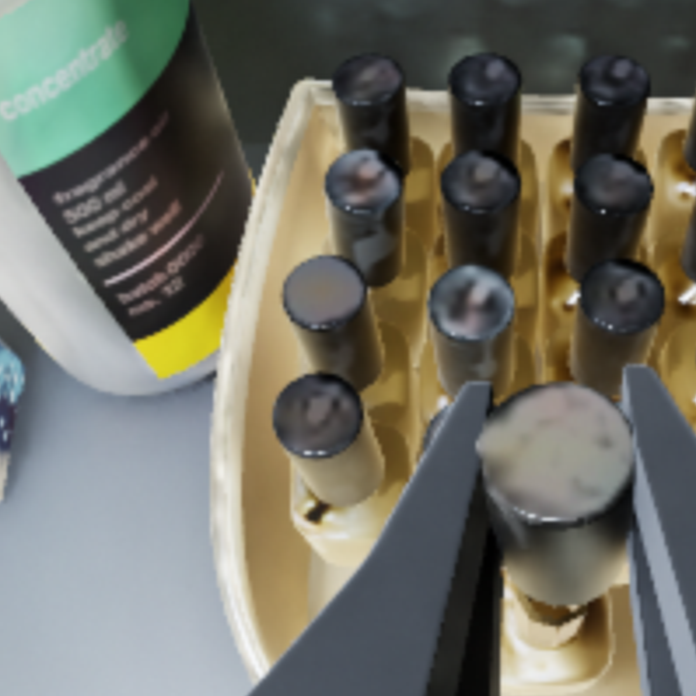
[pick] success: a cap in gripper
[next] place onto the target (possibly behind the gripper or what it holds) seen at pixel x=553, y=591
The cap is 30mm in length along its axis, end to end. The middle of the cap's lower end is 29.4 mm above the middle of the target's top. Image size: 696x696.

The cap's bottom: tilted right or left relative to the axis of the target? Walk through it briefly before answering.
Bottom at (564, 548)
20 mm back along its center line: (559, 487)
If it were straight, that would be at (575, 503)
The difference has a component of 15.4 px left
At about 9.63 px/mm, that's 15.4 / 9.63 = 1.6 mm
Its tail end leans asin(1.6 / 20) = 5° that way, so its bottom points right
Final answer: Right
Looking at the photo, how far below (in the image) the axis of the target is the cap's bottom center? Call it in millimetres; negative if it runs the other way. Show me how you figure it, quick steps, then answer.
Bottom at (564, 548), target at (553, 591)
Gap along the axis ≈ 29.4 mm
Pushed straight on, it lands at (553, 590)
Its miss has a component of 0.4 px up in the image
Scale that way ≈ 6.18 px/mm
Offset = 0.4 / 6.18 = 0.1 mm
Final answer: -0.1
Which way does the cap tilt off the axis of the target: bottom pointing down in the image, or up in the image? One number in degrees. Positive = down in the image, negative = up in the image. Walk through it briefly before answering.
Bottom at (564, 548)
20 mm back along its center line: (559, 487)
If it were straight, that would be at (575, 503)
The difference has a component of 16.4 px up in the image
At about 9.1 px/mm, that's 16.4 / 9.1 = 1.8 mm
Its tail end leans asin(1.8 / 20) = 5° that way, so its bottom points down in the image
Final answer: 5
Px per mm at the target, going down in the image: 6.2
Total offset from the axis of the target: 0.1 mm
